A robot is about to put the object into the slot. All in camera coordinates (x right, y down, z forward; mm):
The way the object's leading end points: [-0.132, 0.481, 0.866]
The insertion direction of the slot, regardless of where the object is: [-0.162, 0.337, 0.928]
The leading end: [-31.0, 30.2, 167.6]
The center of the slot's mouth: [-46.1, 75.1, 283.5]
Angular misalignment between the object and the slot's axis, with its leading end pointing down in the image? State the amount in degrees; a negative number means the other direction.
9.0
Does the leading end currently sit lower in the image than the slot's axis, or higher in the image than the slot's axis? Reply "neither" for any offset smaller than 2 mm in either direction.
higher
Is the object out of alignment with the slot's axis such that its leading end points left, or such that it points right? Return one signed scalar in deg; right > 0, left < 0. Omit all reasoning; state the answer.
1.6
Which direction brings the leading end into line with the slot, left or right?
right
